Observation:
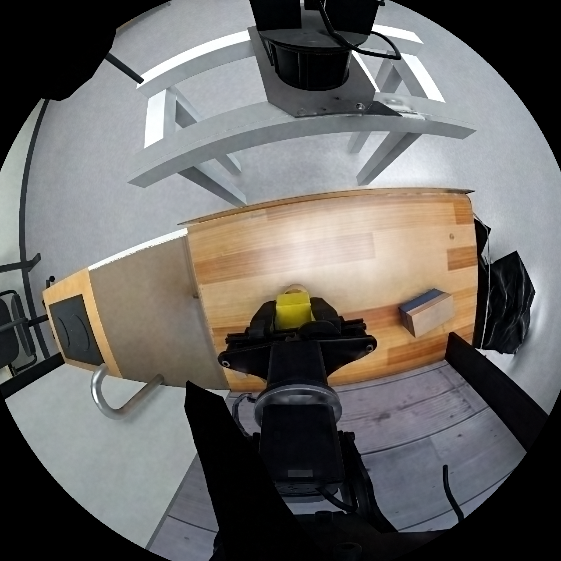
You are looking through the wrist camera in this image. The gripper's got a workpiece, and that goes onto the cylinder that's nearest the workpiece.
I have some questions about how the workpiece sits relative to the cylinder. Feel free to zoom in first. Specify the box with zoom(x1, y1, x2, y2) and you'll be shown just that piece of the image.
zoom(250, 260, 350, 360)
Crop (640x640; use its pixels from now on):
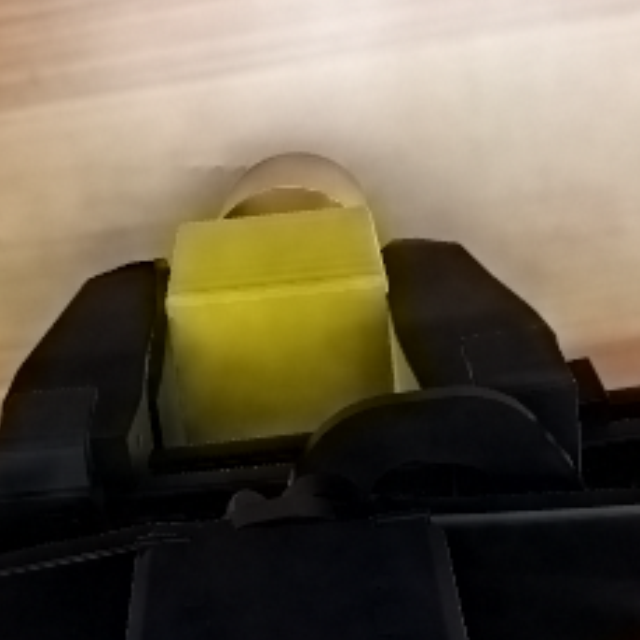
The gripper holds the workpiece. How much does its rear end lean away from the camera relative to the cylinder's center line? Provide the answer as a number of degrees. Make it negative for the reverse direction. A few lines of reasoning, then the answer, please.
If it were straight, the workpiece would be seen about 18° from end-on
It's seen about 23° from end-on
Its rear end leans 23 - 18 = 5° away from the camera, so its leading end points towards the camera
=> 5
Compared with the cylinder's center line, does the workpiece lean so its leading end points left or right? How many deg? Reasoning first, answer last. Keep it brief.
Leading end at [282, 306]
20 mm back along its center line: [285, 365]
If it were straight, that would be at [274, 351]
The difference has a component of 12.9 px right
At about 7.58 px/mm, that's 12.9 / 7.58 = 1.7 mm
Its rear end leans asin(1.7 / 20) = 5° that way, so its leading end points left
=> left, 5°
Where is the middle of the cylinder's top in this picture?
[290, 272]
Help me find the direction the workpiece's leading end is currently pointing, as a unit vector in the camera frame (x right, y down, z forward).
[0.04, -0.26, 0.96]
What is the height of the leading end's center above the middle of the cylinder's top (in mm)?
18.3 mm
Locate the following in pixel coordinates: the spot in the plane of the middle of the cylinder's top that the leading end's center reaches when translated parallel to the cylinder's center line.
[289, 272]
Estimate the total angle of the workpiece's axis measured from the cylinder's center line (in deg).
7°
